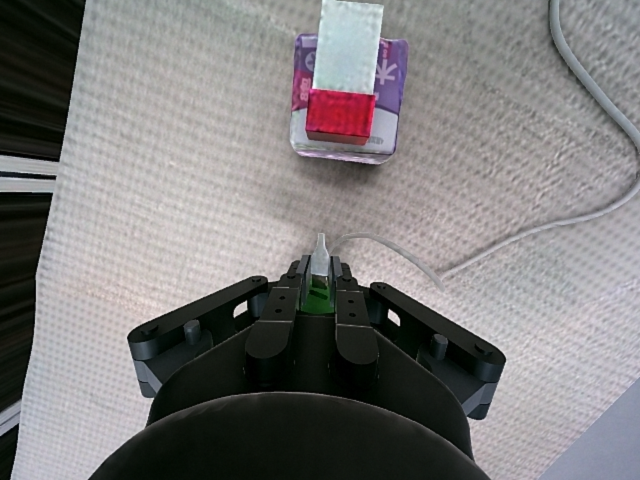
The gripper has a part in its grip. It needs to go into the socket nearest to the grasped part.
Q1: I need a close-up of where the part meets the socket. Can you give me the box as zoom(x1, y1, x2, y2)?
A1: zoom(260, 210, 360, 310)
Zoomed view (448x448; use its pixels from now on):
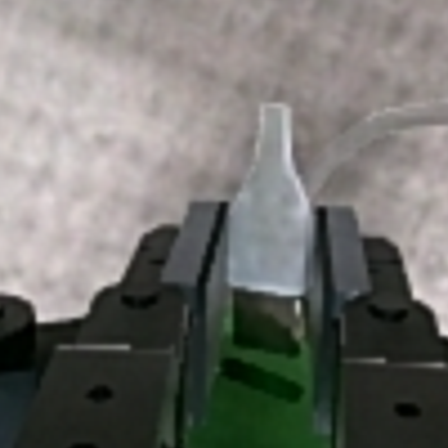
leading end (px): [267, 348]
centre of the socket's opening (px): [260, 379]
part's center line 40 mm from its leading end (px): [274, 129]
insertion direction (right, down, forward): [-0.27, 0.94, 0.22]
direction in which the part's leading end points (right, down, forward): [-0.03, 0.98, 0.20]

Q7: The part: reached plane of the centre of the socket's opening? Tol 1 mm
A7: no
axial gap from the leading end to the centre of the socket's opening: 5.0 mm
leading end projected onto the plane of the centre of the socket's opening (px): [260, 373]

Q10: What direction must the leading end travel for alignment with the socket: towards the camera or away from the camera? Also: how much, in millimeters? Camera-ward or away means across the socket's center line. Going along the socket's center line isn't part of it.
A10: towards, 1.9 mm

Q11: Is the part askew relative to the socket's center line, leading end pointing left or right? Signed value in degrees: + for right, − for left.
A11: 13.8

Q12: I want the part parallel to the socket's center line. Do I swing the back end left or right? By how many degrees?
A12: right, 13.8°

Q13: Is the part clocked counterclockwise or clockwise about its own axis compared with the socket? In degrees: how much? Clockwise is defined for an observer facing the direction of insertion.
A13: clockwise, 4.8°

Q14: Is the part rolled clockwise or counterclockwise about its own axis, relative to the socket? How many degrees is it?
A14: clockwise, 4.8°

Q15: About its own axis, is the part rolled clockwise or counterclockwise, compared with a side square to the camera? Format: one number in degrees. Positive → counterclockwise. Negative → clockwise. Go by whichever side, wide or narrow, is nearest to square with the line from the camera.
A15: -19.1

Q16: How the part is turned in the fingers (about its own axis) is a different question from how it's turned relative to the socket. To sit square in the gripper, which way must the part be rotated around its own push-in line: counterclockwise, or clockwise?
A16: It must be rotated counterclockwise, by 18.0 degrees.

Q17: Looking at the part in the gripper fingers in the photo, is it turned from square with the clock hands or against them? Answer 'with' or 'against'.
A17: with
